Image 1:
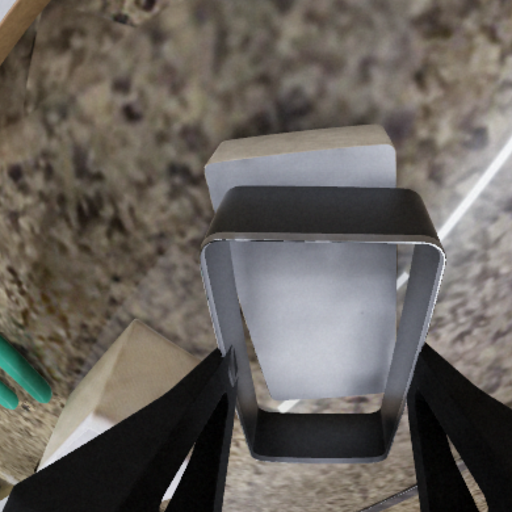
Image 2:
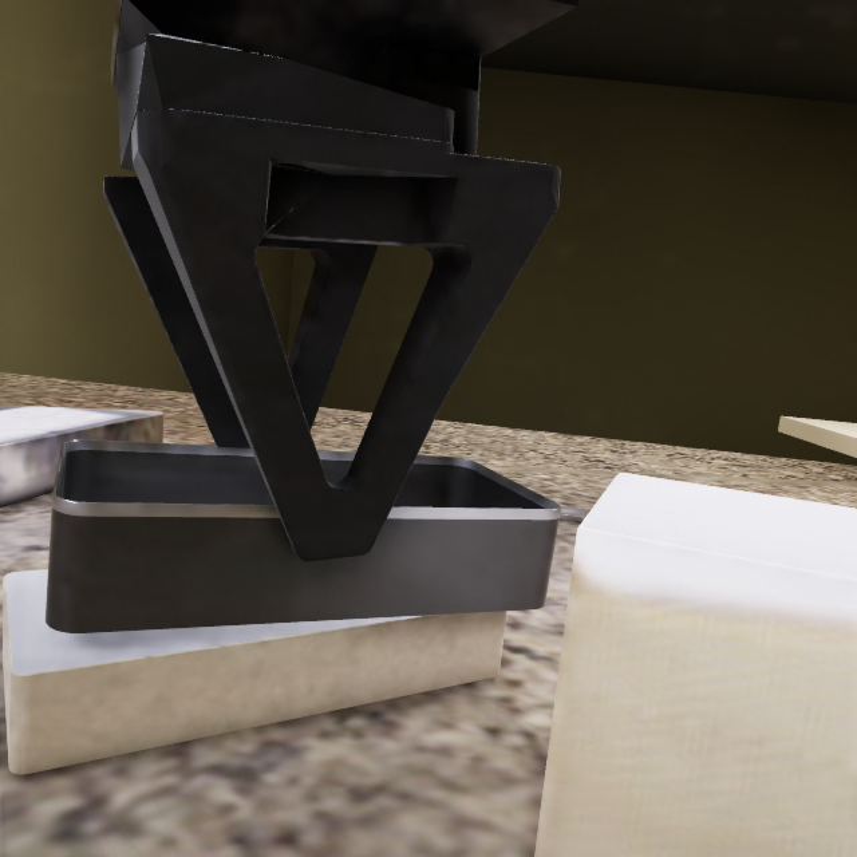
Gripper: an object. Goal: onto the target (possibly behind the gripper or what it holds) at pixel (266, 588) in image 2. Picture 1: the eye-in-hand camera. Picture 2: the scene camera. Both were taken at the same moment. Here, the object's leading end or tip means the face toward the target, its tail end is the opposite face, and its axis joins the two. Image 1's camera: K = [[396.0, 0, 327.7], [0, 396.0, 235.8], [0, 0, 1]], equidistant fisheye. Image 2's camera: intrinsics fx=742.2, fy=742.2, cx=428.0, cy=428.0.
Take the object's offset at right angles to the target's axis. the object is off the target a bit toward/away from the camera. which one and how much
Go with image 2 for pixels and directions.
away, 2.9 mm

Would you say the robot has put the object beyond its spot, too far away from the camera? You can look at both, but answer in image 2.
Yes

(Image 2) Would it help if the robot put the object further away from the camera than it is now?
No

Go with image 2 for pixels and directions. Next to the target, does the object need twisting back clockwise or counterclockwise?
counterclockwise

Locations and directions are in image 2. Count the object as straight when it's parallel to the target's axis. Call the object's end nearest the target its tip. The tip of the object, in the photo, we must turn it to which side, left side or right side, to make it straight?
right

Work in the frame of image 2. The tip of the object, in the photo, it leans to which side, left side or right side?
left

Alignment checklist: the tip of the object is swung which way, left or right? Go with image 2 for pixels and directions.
left

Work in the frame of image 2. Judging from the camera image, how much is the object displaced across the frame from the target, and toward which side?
8.3 mm toward the right

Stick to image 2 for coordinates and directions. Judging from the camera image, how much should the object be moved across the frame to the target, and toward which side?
8.3 mm toward the left

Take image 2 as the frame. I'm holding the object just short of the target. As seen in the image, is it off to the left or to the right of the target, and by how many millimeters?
To the right, 8.3 mm
